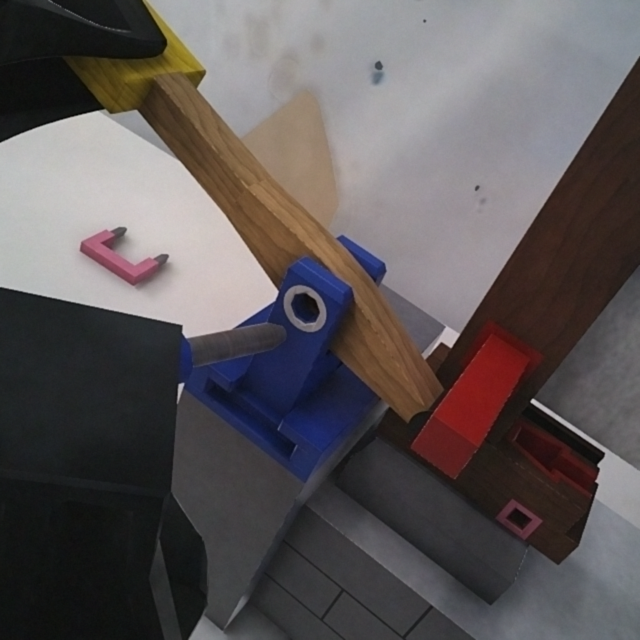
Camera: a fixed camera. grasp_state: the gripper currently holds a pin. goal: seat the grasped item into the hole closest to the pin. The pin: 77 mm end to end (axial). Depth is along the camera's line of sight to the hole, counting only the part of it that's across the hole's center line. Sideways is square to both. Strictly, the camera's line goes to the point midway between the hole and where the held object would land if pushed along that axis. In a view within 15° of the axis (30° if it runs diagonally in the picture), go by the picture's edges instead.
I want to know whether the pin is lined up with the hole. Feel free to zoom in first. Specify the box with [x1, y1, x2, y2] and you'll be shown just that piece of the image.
[190, 240, 350, 400]
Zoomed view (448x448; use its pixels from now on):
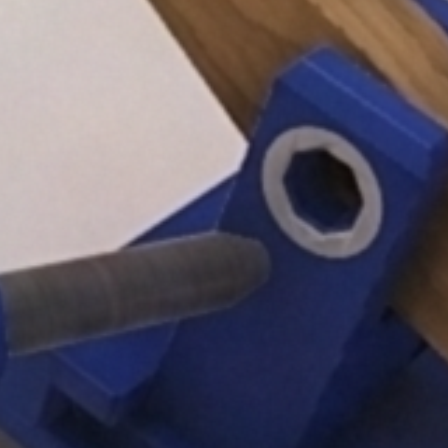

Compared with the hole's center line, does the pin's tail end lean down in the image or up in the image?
Up

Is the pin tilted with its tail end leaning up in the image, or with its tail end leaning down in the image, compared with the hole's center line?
Up

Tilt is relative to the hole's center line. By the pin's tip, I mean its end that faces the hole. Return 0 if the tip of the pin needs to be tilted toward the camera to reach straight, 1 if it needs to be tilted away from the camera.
1

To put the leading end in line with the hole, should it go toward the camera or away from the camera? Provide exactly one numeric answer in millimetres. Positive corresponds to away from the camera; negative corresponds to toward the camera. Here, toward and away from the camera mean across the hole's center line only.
-4.1

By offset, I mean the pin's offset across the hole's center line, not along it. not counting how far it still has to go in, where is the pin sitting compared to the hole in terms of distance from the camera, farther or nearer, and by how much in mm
farther, 4.1 mm
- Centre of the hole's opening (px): [321, 192]
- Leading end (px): [259, 261]
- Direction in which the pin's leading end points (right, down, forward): [0.75, -0.15, 0.64]
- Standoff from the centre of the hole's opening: 9.9 mm
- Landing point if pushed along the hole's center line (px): [309, 224]
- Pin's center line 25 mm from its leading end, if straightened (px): [112, 369]
